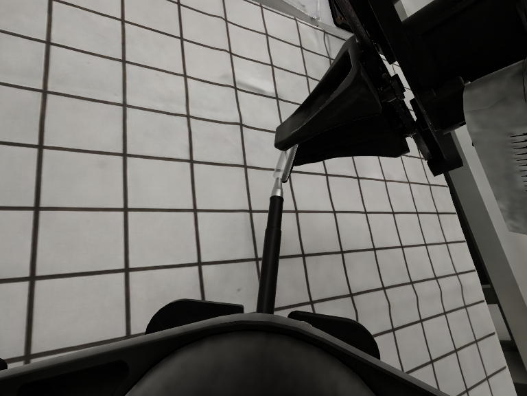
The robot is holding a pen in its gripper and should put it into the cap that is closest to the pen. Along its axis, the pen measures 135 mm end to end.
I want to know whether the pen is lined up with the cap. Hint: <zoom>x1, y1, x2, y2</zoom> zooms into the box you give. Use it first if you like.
<zoom>220, 130, 320, 230</zoom>
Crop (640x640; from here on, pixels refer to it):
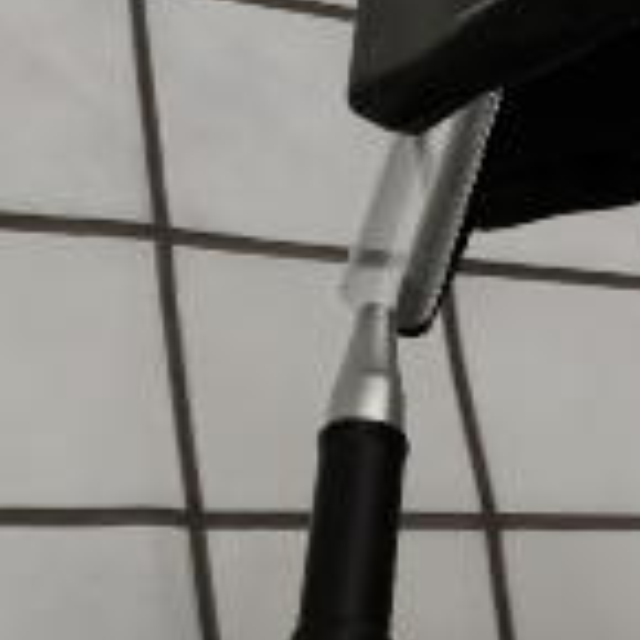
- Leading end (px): (376, 311)
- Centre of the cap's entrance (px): (385, 299)
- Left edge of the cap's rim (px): (342, 285)
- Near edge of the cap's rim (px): (394, 274)
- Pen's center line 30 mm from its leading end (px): (349, 577)
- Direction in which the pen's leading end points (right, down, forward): [0.11, -0.83, 0.54]
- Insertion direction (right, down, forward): [0.28, -0.81, 0.51]
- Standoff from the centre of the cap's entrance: 4.1 mm
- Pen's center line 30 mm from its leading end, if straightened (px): (290, 571)
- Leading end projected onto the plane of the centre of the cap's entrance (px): (387, 278)

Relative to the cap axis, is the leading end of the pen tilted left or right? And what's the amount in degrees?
Left, 9.9 degrees

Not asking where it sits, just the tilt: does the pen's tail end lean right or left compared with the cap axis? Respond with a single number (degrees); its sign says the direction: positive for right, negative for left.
9.9

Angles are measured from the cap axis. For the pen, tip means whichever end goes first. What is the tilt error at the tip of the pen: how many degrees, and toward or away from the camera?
2.7° away from the camera

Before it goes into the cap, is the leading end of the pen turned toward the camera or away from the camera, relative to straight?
away

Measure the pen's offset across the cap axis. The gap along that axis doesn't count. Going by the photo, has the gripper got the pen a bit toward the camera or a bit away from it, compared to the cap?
A bit toward the camera, 3.4 mm.

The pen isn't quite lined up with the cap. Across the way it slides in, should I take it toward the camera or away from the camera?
away
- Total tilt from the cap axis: 10.2 degrees
